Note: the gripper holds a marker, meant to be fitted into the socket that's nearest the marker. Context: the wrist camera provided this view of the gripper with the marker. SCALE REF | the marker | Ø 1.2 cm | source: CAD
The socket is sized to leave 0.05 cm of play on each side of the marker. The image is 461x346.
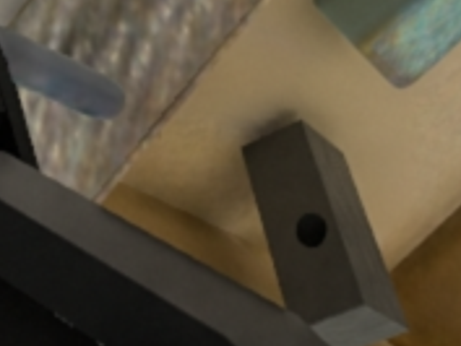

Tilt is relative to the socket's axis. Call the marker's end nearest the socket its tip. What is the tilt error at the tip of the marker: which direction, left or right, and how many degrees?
Right, 7°
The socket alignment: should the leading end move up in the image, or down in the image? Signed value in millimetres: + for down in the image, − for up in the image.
-6.2
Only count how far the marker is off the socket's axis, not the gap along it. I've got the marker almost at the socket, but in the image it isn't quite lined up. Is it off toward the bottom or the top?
bottom
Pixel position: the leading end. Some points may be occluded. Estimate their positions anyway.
(113, 103)
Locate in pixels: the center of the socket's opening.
(311, 229)
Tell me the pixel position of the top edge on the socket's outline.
(308, 212)
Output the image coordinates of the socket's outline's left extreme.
(295, 233)
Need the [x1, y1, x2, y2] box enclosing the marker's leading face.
[98, 84, 127, 122]
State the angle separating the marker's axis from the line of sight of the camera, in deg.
46 degrees
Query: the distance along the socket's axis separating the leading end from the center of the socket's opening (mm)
142.1 mm
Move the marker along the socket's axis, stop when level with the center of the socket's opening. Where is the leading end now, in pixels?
(331, 243)
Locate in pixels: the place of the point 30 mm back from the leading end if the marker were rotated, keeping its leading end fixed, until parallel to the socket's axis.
(44, 59)
